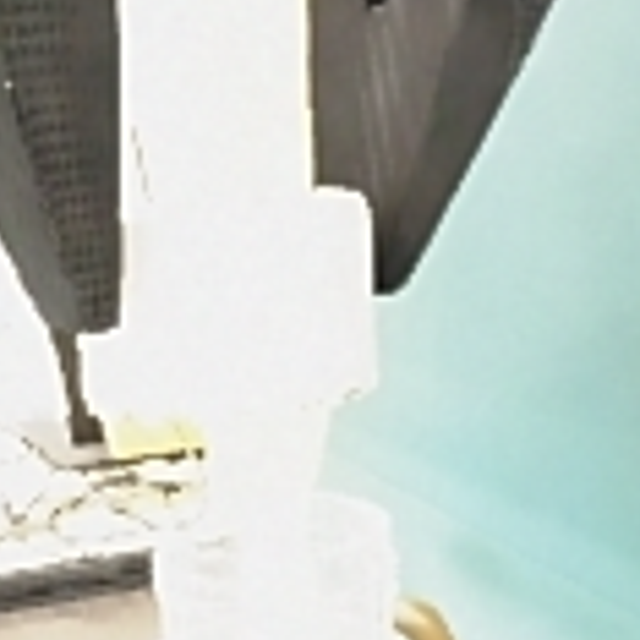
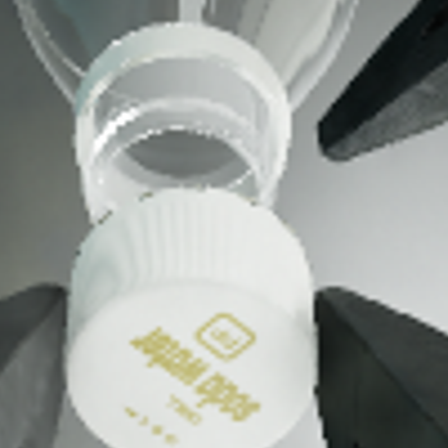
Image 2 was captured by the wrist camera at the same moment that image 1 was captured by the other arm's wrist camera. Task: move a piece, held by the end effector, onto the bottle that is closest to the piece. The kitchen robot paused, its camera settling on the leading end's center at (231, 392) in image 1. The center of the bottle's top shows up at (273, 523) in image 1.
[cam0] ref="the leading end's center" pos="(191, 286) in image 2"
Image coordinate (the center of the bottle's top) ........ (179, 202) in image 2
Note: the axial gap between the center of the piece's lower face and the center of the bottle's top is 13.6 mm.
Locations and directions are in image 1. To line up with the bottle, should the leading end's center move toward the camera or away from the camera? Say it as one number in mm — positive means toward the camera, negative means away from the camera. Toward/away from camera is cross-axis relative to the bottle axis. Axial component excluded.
2.7
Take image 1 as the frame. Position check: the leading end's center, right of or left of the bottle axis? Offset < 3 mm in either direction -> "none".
left
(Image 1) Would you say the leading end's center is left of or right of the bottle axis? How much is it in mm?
3.7 mm left
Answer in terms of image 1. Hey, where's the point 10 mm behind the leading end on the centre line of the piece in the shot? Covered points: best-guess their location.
(223, 292)
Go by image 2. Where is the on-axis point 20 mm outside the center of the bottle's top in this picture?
(176, 287)
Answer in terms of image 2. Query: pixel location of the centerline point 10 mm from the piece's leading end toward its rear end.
(191, 335)
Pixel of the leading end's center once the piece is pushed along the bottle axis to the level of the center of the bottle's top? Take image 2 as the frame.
(192, 228)
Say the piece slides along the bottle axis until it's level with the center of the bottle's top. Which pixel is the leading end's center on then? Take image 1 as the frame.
(238, 518)
